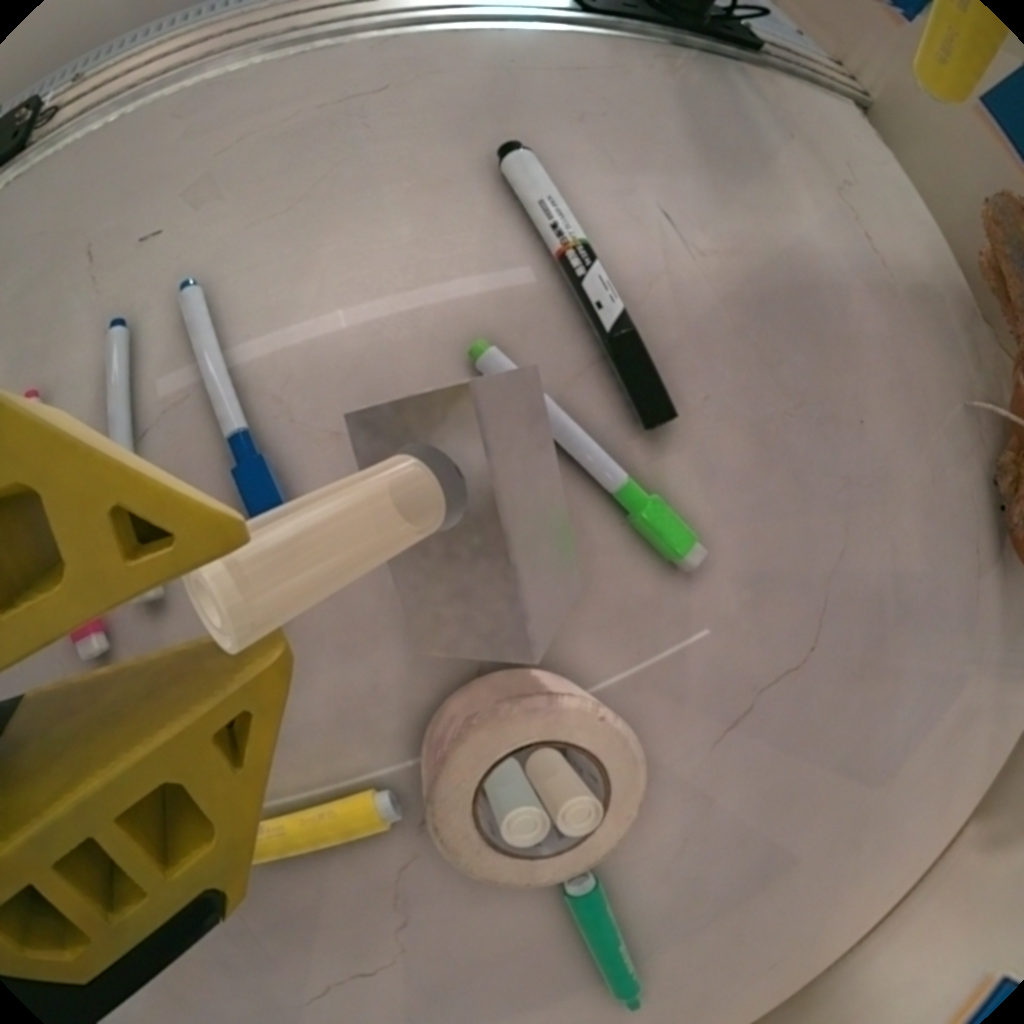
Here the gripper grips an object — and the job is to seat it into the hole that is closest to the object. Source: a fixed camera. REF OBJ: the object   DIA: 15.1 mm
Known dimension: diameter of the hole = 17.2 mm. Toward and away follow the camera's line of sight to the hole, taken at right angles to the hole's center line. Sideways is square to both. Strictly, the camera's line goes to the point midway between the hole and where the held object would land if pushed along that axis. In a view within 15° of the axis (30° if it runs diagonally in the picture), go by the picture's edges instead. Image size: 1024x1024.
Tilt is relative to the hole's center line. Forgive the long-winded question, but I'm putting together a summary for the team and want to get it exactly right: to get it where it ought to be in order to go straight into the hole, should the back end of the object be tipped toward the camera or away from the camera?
Toward
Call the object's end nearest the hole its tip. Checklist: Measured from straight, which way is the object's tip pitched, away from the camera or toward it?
The tip is pitched 9° toward the camera.
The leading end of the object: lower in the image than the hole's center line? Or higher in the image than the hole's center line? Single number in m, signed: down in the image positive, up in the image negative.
-0.0001
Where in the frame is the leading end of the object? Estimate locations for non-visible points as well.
(412, 495)
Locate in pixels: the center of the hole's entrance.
(425, 488)
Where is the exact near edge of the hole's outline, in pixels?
(459, 468)
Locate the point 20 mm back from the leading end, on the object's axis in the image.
(324, 540)
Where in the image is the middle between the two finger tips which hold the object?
(278, 571)
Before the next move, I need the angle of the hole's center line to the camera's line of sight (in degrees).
38
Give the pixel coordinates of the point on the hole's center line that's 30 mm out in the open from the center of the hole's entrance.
(310, 558)
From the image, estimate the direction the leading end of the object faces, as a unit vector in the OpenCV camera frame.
[0.53, -0.36, 0.77]
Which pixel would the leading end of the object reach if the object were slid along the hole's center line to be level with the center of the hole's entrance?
(424, 488)
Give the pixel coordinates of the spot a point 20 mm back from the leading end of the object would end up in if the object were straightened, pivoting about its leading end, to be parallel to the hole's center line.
(337, 540)
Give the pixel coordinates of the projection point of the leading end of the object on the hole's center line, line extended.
(413, 495)
